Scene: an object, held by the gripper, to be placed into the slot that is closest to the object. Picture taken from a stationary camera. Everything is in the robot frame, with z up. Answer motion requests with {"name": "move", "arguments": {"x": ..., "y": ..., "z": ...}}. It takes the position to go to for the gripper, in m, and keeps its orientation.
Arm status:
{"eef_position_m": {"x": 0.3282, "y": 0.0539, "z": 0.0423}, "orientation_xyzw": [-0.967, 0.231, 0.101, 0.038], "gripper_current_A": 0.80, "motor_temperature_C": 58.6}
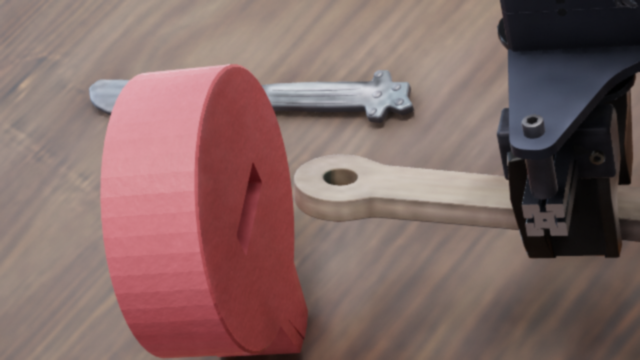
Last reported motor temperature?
58.6 C
